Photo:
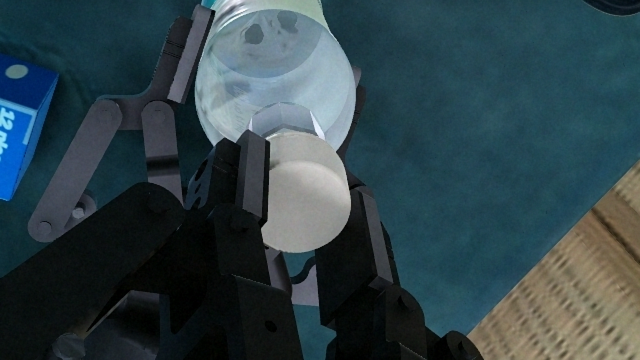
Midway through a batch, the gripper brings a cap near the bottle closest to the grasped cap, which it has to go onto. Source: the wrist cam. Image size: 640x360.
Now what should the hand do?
Move the cap 3.2 mm toward the camera. Then slide it straight on.
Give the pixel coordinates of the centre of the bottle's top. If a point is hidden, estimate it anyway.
[287, 162]
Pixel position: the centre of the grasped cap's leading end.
[292, 176]
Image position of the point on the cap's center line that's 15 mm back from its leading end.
[296, 202]
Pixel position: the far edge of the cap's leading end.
[300, 217]
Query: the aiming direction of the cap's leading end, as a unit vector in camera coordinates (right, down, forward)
[-0.11, -0.50, 0.86]
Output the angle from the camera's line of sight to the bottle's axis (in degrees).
30°
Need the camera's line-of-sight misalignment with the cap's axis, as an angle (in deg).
30°
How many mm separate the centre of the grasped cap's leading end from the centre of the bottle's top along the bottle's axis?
3.0 mm
